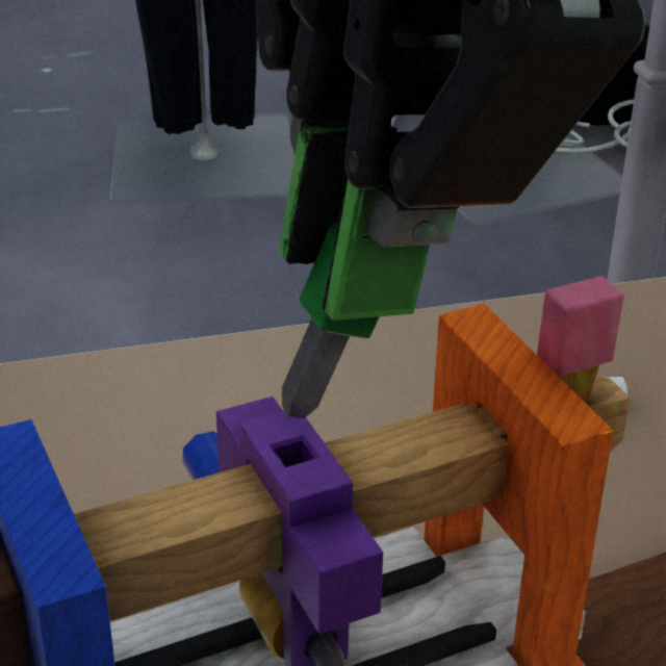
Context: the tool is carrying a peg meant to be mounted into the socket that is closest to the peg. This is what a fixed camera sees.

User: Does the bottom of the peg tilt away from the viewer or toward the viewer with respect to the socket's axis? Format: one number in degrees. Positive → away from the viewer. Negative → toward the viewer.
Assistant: -10
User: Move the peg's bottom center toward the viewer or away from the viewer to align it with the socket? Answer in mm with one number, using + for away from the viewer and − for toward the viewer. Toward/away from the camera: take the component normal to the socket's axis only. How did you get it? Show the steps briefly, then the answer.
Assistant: Bottom at (292, 413), socket at (294, 451)
Gap along the axis ≈ 13.0 mm
Pushed straight in, it lands at (293, 451)
Its miss has a component of 0.2 px toward the viewer
Scale that way ≈ 2.39 px/mm
Offset = 0.2 / 2.39 = 0.1 mm
So: +0.1
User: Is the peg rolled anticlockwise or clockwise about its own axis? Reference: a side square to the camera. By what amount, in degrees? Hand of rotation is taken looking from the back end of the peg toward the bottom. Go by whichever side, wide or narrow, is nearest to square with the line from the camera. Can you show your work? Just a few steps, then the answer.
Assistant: Across its bottom, its midline runs from (283, 411) to (302, 414)
Square to the camera, that would run from (282, 408) to (303, 417)
So it's rolled about 33° anticlockwise
So: 33° anticlockwise
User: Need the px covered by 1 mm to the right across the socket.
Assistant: 3.7
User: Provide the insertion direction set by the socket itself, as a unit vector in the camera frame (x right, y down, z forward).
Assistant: [-0.01, 0.82, 0.57]
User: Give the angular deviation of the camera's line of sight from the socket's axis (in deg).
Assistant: 50
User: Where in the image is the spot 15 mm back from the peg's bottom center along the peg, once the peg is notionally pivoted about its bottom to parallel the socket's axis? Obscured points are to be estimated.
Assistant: (292, 366)
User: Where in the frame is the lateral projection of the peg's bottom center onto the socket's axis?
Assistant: (293, 412)
